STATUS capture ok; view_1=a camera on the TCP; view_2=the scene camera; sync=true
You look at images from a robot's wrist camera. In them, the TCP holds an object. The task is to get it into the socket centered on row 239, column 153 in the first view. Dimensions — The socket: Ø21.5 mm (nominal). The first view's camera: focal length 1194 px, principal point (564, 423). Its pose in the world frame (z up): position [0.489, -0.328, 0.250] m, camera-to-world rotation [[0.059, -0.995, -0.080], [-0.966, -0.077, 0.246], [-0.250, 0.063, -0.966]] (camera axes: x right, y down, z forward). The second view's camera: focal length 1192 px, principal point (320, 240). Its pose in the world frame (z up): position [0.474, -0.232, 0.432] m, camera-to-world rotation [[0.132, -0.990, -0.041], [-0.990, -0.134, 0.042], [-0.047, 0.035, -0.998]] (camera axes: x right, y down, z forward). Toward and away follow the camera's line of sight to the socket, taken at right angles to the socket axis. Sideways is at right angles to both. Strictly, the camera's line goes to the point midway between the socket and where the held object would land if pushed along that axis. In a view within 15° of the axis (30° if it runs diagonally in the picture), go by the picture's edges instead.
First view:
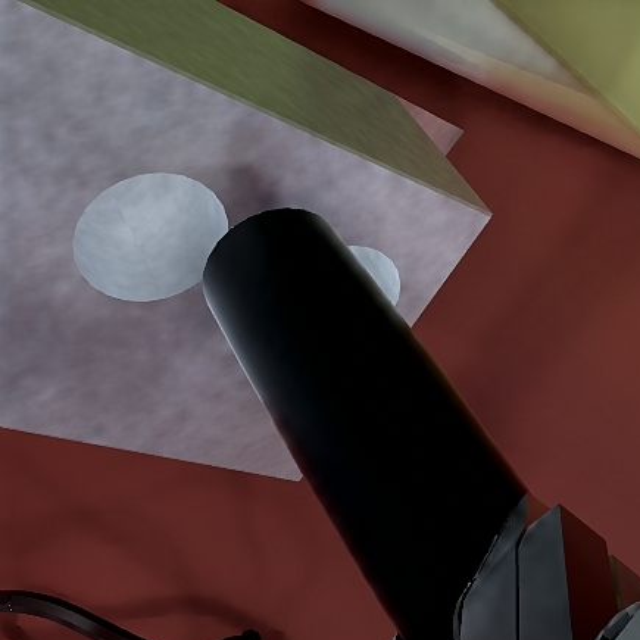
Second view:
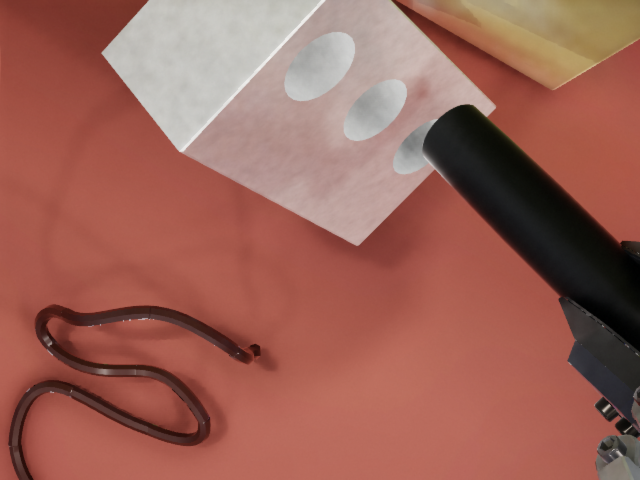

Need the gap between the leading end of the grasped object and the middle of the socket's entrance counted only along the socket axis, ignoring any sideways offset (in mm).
17.2 mm
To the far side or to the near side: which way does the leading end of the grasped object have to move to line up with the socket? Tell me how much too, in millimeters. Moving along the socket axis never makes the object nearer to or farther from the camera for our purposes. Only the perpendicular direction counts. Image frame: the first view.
Far side, 0.6 mm
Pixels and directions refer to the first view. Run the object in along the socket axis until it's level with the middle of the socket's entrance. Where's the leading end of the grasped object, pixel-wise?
(229, 197)
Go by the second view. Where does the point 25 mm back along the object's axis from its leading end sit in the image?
(508, 189)
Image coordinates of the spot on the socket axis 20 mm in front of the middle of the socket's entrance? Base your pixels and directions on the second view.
(418, 156)
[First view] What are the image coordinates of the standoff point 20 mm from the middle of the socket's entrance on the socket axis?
(197, 325)
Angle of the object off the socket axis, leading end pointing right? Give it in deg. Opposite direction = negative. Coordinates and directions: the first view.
-2
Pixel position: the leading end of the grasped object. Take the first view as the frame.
(271, 267)
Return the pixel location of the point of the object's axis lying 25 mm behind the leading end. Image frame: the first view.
(348, 381)
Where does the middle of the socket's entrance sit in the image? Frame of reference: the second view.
(375, 110)
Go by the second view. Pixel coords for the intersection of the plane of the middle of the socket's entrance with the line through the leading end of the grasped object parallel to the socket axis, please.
(410, 92)
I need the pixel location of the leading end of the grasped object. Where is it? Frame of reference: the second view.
(448, 131)
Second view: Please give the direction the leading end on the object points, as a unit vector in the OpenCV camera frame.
[-0.58, -0.66, 0.47]
